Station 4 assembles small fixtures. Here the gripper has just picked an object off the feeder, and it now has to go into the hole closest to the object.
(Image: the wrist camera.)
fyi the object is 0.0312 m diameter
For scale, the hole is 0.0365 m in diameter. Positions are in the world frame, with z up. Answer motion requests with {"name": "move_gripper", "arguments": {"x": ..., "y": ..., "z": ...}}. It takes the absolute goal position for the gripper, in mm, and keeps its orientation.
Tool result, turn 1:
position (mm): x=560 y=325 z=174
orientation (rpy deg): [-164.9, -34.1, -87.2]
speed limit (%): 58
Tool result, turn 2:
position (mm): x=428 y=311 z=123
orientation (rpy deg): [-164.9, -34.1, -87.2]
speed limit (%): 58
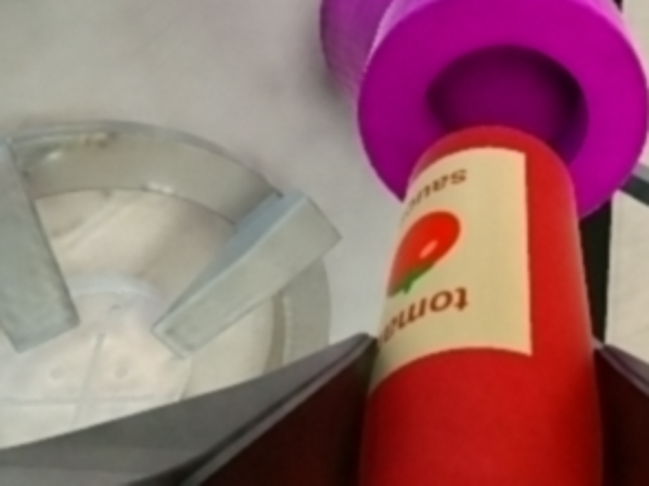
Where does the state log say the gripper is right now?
x=428 y=311 z=123
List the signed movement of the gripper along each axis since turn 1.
x=-132 y=-14 z=-51
